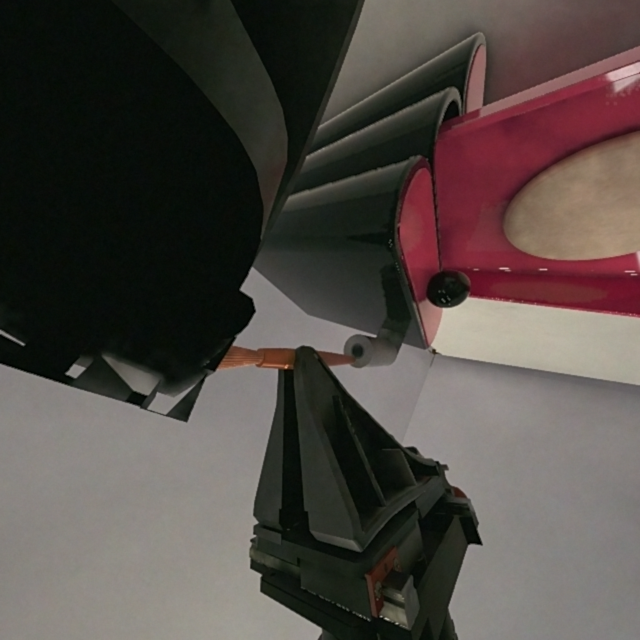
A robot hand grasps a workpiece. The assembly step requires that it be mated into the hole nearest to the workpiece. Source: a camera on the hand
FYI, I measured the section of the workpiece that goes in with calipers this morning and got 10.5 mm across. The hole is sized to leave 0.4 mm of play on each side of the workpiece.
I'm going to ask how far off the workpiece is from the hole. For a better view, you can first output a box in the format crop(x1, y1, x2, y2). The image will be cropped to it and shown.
crop(280, 310, 380, 410)
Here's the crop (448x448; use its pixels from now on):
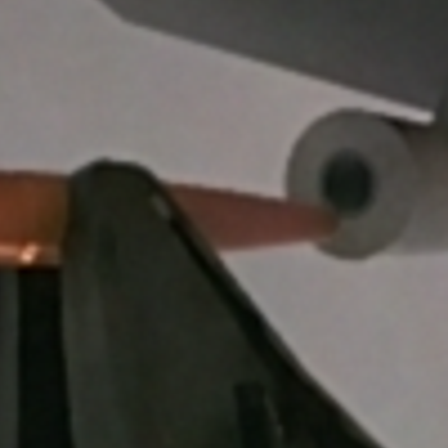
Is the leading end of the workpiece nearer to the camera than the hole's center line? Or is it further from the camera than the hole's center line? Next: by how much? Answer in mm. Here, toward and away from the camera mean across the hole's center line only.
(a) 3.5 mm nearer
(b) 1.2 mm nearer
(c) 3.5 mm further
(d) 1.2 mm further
c
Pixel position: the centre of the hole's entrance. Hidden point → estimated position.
[347, 183]
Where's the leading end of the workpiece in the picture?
[328, 223]
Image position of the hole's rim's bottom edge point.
[347, 213]
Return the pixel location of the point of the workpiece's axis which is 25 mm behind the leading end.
[253, 221]
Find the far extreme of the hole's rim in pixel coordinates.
[321, 183]
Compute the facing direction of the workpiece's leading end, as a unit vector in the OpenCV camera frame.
[0.64, 0.17, 0.75]
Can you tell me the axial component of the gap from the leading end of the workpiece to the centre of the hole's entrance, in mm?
1.0
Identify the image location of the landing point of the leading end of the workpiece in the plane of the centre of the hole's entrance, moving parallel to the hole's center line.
[331, 223]
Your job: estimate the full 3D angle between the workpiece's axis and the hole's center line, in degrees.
1
